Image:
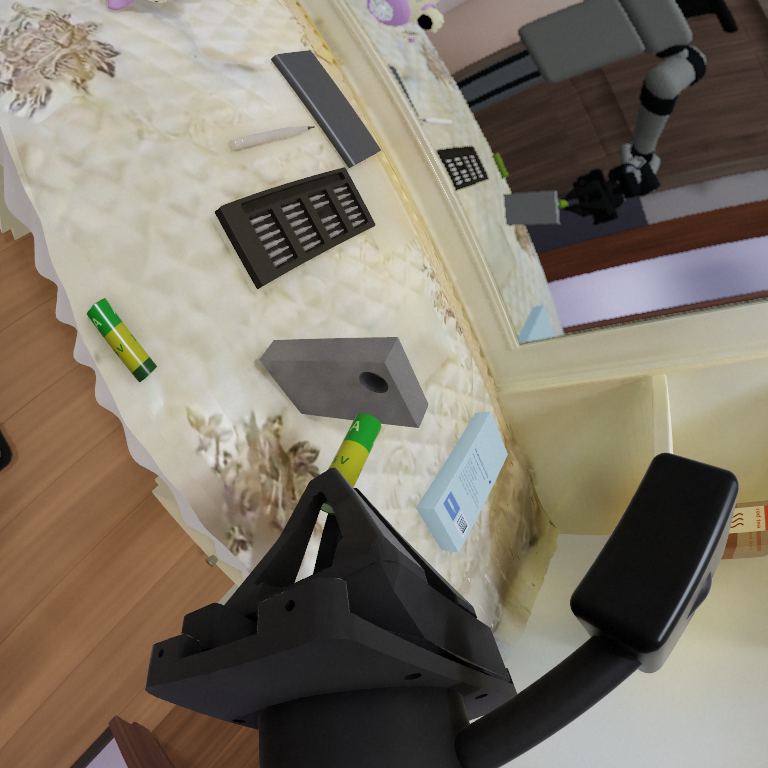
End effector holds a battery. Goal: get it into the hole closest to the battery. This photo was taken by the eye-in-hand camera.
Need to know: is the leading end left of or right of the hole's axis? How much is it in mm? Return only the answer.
6.8 mm right
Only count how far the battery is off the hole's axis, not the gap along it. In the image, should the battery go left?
Yes
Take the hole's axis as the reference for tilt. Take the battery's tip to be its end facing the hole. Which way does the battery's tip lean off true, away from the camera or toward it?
Away
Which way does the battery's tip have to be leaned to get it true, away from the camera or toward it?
Toward
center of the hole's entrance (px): [373, 382]
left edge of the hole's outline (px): [359, 375]
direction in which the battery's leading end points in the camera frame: [0.35, -0.69, 0.64]
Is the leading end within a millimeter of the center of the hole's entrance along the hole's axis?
no
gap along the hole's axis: 22.6 mm
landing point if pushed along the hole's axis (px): [386, 386]
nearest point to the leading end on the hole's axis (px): [356, 416]
